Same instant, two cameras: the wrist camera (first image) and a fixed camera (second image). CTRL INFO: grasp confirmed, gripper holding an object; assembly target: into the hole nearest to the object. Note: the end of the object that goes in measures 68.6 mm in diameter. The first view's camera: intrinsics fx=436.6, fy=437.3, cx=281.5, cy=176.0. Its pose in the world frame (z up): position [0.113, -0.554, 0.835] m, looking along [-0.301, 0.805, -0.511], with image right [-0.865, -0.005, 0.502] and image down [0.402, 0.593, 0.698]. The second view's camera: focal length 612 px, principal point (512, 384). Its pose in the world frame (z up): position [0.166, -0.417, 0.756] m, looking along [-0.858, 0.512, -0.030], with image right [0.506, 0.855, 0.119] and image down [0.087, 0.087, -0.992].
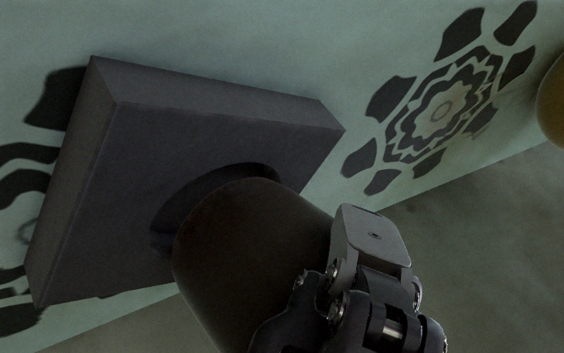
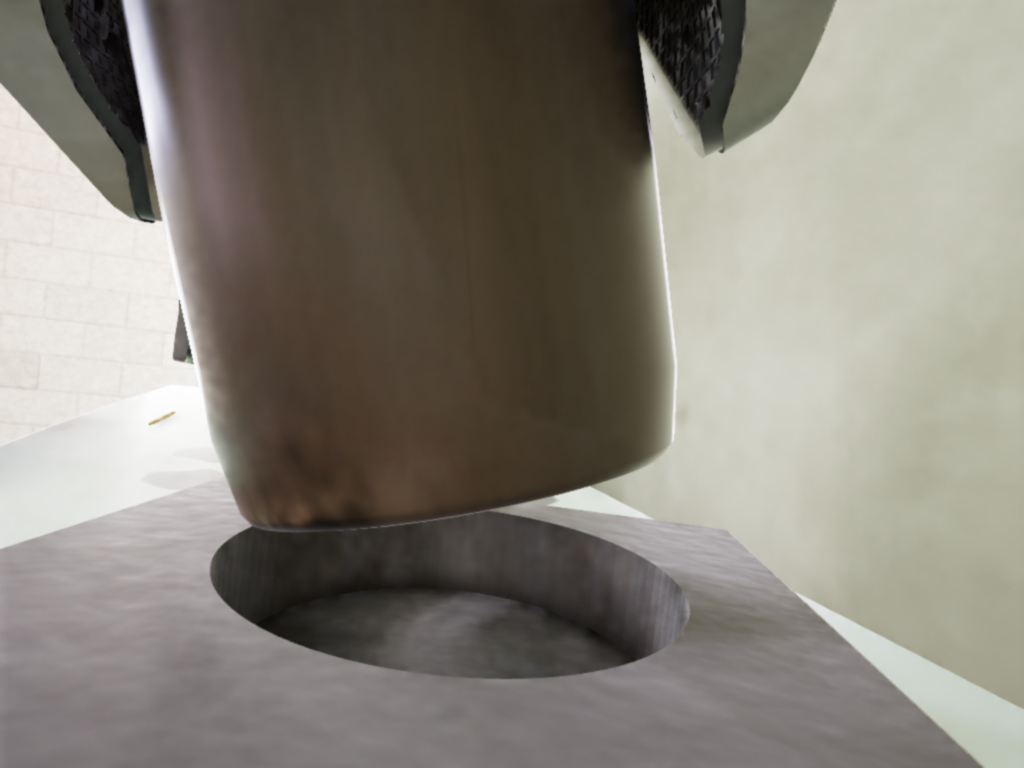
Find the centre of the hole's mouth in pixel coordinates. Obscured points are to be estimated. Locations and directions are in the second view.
(458, 561)
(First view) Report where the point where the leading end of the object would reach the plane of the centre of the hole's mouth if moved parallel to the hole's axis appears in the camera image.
(219, 214)
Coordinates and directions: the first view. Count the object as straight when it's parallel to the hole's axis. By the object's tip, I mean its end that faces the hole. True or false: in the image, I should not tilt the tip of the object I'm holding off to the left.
True
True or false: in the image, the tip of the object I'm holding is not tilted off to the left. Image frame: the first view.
False
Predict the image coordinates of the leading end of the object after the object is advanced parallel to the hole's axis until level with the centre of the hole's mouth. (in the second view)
(455, 560)
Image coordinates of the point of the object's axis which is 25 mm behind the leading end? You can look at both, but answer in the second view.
(439, 318)
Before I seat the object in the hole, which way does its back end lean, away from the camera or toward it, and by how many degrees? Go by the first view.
Toward the camera, by 11 degrees.
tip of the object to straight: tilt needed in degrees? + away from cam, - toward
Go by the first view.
-11°
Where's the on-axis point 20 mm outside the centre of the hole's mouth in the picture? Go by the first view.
(237, 247)
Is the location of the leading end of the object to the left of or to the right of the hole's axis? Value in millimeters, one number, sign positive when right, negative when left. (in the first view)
0.3
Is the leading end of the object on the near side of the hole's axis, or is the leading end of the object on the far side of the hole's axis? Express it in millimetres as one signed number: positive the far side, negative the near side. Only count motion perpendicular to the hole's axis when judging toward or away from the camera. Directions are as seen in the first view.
-0.3
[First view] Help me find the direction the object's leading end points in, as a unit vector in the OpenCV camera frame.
[-0.63, -0.47, 0.62]
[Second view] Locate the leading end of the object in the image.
(465, 477)
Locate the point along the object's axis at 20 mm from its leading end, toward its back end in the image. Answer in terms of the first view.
(256, 260)
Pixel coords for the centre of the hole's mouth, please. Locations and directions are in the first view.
(218, 214)
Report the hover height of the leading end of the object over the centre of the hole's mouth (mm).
13.1
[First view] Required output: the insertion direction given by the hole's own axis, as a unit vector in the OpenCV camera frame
[-0.50, -0.70, 0.51]
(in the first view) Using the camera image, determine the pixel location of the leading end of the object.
(231, 235)
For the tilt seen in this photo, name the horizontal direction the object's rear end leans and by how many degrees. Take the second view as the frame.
Left, 16°
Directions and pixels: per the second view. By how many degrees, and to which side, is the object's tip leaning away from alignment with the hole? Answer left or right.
16 degrees, right
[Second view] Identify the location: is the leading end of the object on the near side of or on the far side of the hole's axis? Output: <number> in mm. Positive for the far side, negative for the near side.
0.1
